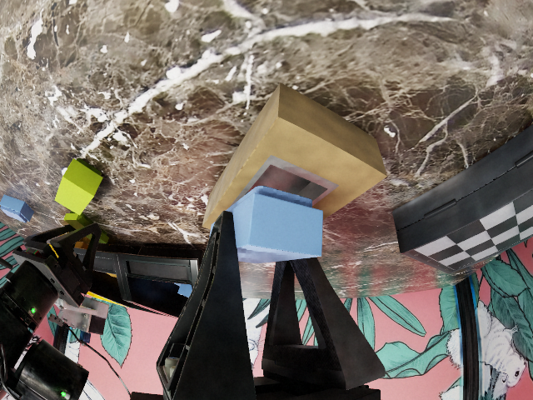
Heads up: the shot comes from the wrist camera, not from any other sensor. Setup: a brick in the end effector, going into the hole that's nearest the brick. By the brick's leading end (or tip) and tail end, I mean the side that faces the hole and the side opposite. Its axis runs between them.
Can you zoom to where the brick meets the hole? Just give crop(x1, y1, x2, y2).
crop(140, 30, 380, 270)
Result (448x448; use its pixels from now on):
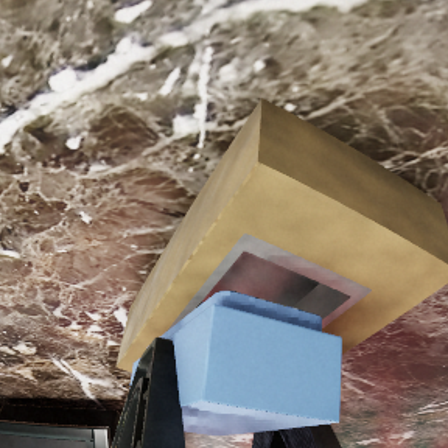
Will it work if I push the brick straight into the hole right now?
No. Swing the brick's tail end 14 deg to the near side, pivoting on its leading end. Move the brick 5.8 mm right and 17.9 mm to the far side. Then guide it straight in.
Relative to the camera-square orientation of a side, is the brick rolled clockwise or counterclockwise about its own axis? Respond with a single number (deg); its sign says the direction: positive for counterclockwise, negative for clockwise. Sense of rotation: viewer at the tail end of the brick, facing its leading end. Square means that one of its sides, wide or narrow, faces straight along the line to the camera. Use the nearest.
-23
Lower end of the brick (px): (221, 335)
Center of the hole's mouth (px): (241, 330)
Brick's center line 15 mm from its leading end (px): (215, 390)
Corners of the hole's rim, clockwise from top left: (244, 250), (351, 296), (240, 382), (156, 356)
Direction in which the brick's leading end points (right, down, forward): [0.09, -0.94, 0.34]
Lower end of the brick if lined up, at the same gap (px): (238, 367)
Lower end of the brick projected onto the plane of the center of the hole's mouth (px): (225, 295)
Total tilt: 14 deg
